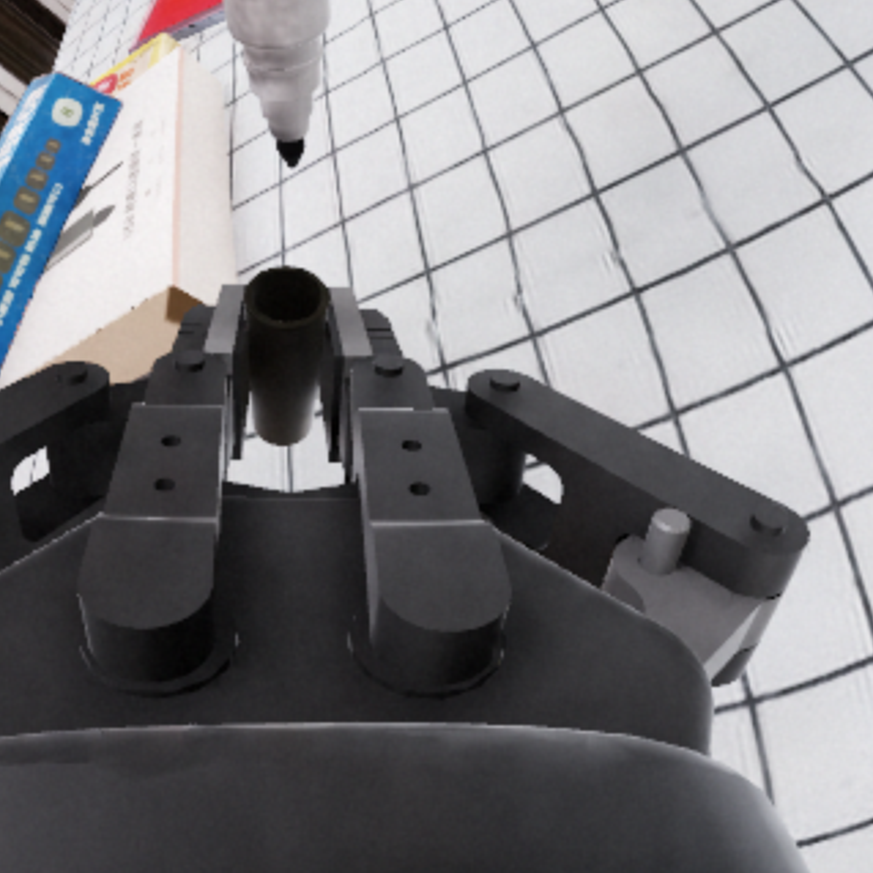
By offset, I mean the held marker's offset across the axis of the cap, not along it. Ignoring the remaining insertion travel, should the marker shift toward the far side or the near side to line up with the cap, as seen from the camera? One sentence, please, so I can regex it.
It should shift toward the near side.
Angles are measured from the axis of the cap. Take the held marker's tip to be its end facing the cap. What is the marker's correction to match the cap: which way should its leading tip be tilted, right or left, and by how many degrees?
Left, 6 degrees
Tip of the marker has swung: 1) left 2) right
2
